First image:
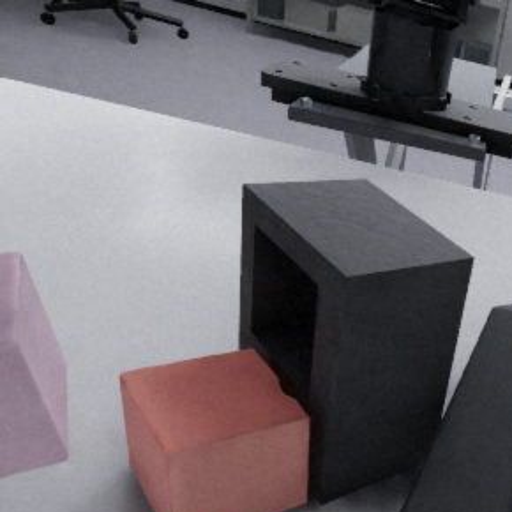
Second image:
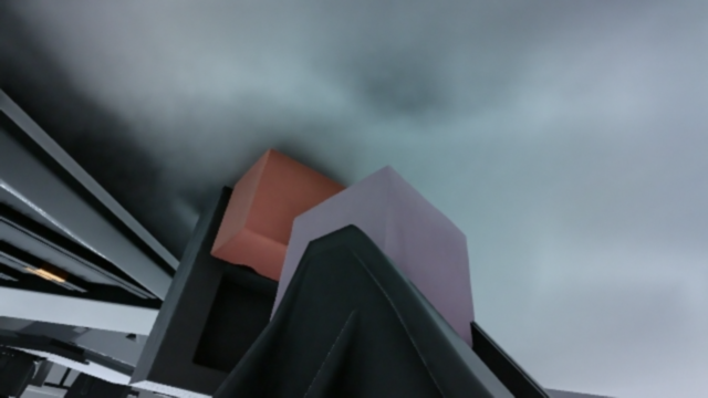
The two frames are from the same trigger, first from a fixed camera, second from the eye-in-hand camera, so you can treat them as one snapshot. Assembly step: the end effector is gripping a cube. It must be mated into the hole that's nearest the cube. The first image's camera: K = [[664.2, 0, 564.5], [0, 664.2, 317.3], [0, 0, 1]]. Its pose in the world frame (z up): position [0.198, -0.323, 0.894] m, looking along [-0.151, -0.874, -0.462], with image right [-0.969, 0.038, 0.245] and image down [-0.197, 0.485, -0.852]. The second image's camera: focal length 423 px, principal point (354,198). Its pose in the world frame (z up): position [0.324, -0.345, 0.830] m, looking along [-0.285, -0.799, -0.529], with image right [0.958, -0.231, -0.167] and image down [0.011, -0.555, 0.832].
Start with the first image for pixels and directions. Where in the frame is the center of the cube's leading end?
(46,353)
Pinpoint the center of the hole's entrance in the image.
(281,310)
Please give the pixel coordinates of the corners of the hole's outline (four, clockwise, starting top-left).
(254,223), (318,285), (308,399), (250,331)
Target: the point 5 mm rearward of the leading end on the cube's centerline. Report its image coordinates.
(17,359)
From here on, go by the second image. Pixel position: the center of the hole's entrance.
(258,325)
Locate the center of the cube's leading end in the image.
(329,297)
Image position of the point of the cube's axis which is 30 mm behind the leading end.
(418,263)
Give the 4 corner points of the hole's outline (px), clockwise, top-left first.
(226,263), (312,295), (290,389), (191,363)
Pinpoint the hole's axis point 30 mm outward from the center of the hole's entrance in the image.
(294,312)
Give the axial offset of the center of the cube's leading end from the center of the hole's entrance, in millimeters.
52.6 mm
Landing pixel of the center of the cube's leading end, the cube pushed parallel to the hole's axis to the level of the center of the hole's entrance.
(257,325)
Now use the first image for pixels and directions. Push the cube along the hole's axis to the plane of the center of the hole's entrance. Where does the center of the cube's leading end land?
(282,311)
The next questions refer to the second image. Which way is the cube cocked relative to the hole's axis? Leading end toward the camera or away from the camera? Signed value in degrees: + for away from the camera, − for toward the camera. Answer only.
-16
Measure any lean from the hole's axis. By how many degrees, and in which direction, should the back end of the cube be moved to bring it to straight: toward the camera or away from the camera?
16°, toward the camera
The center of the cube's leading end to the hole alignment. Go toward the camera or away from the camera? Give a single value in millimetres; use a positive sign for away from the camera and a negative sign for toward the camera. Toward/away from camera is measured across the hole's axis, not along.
0.4
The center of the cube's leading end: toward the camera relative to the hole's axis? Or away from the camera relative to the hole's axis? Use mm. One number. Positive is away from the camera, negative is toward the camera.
-0.4
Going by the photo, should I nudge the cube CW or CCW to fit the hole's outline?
Nudge it 3° CCW.
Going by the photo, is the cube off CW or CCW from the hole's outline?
It's off 3° CW.
